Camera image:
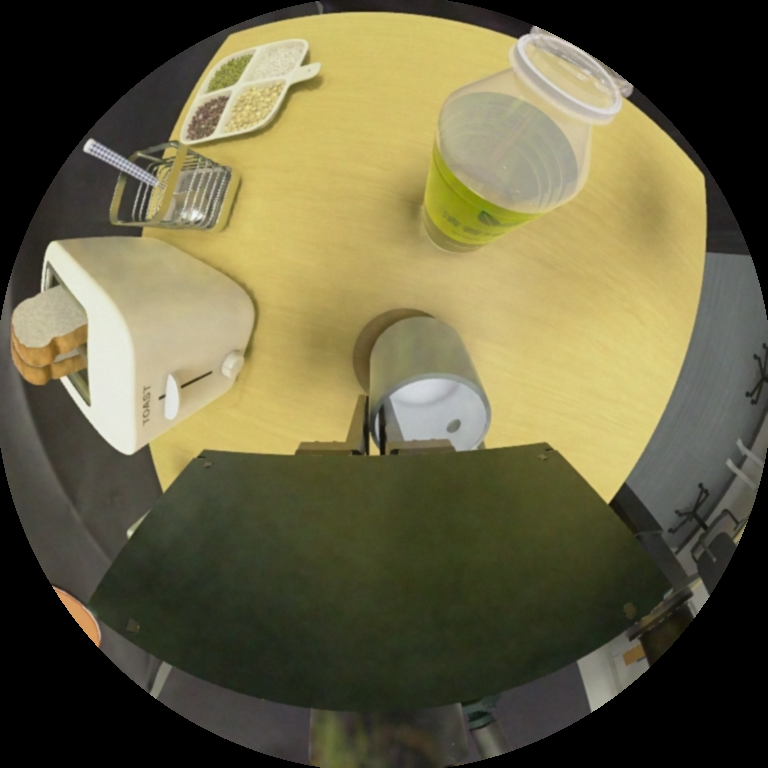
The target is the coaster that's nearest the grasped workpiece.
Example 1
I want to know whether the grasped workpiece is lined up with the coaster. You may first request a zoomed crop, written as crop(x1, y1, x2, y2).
crop(320, 280, 540, 500)
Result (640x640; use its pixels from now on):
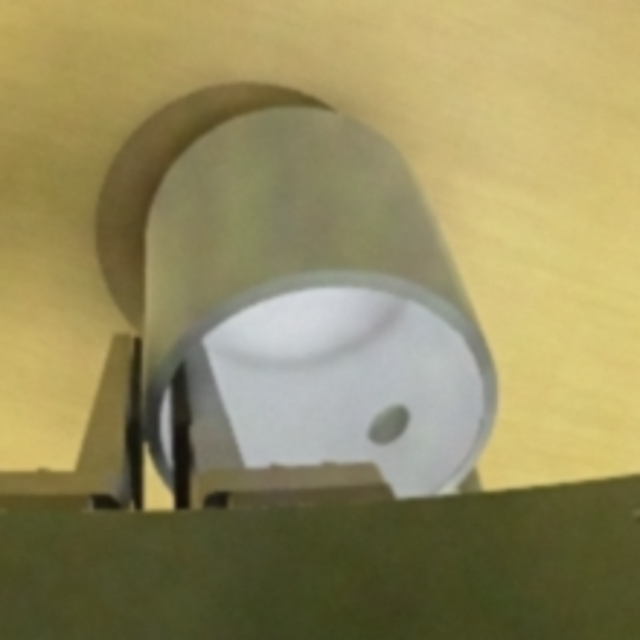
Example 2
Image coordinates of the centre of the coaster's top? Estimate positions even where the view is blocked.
(247, 238)
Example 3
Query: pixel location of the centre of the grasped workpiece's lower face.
(290, 242)
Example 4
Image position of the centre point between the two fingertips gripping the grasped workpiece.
(157, 380)
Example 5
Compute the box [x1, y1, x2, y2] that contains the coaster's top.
[95, 82, 400, 378]
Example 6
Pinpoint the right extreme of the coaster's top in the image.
(401, 234)
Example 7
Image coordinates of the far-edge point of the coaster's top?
(252, 379)
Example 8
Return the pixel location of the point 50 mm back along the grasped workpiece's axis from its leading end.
(307, 330)
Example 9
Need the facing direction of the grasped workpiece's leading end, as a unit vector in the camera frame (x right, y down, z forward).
[0.03, -0.52, 0.85]
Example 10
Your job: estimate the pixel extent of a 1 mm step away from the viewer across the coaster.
3.0
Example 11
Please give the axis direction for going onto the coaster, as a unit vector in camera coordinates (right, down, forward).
[0.09, -0.34, 0.94]
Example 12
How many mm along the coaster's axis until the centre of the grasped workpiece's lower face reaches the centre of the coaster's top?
Can't tell exactly from this far: roughly 0 to 25 mm. A closer look would settle it.
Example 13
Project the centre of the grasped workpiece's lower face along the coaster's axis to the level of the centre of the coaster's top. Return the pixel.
(288, 232)
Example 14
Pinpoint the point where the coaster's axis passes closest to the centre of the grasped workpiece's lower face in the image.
(246, 248)
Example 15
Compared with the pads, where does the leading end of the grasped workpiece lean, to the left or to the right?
Right
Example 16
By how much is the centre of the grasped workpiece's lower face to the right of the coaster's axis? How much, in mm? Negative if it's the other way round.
13.6
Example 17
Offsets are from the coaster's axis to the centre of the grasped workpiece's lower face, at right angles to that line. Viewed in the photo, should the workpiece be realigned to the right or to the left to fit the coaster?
Left
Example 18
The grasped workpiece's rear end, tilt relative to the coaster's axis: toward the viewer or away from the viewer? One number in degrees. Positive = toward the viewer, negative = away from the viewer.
-11
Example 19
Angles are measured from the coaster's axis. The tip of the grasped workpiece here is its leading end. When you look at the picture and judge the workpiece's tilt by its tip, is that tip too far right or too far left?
The tip is too far left.
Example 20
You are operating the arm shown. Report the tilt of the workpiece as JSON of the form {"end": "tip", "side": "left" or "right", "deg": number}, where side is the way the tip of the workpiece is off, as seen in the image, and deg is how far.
{"end": "tip", "side": "left", "deg": 3}
